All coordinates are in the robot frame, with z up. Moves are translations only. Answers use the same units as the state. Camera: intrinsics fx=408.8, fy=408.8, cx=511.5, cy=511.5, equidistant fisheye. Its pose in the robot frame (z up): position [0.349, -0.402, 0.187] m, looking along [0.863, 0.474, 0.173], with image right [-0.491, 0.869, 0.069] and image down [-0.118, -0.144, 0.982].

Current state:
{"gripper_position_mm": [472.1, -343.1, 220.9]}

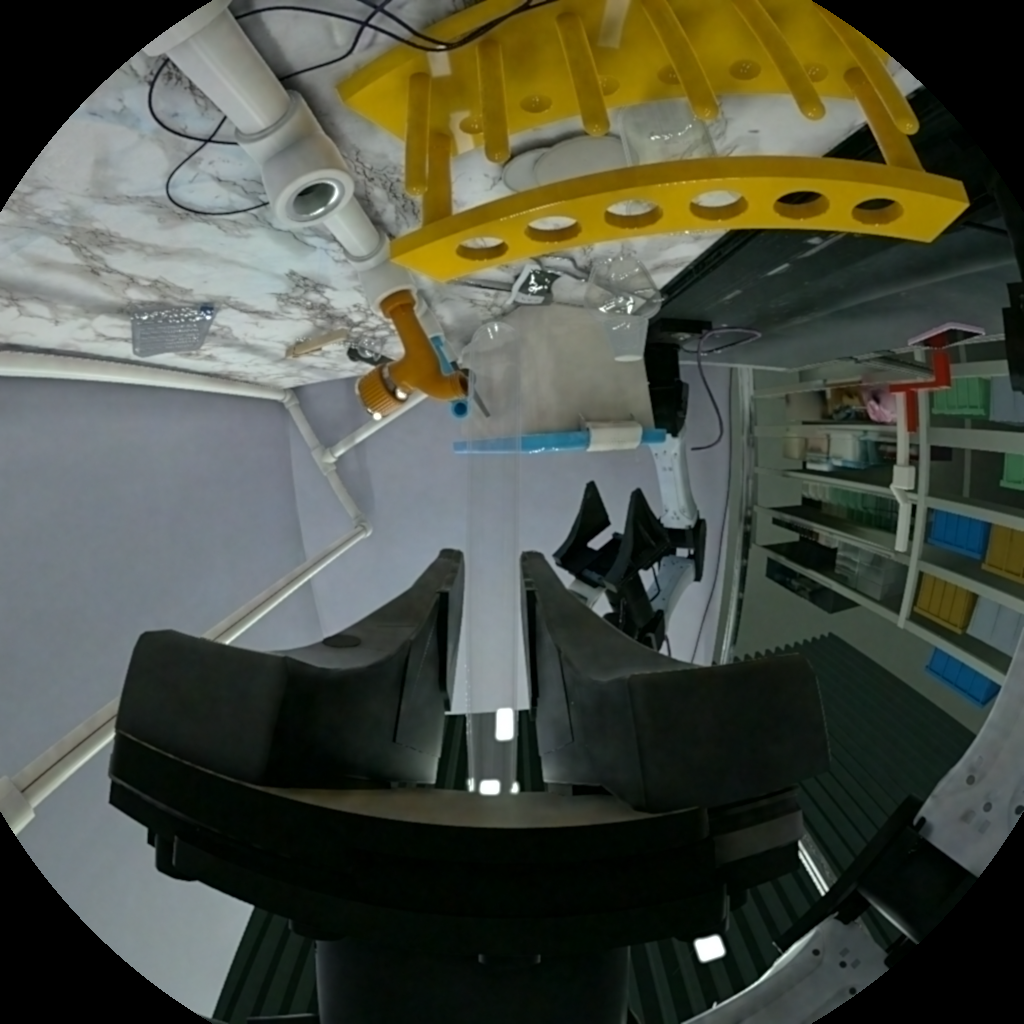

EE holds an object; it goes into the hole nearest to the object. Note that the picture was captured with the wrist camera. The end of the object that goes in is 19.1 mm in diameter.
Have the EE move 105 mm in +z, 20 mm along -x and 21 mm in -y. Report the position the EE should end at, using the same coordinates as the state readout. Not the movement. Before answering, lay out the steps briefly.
Now at [472.1, -343.1, 220.9]
Move by [-20.0, -21.0, 105.0]
x: 472.1 - 20.0 = 452.1
y: -343.1 - 21.0 = -364.1
z: 220.9 + 105.0 = 325.9
=> [452.1, -364.1, 325.9]

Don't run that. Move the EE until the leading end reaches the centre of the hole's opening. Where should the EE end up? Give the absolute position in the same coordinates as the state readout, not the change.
[476.9, -344.9, 184.8]
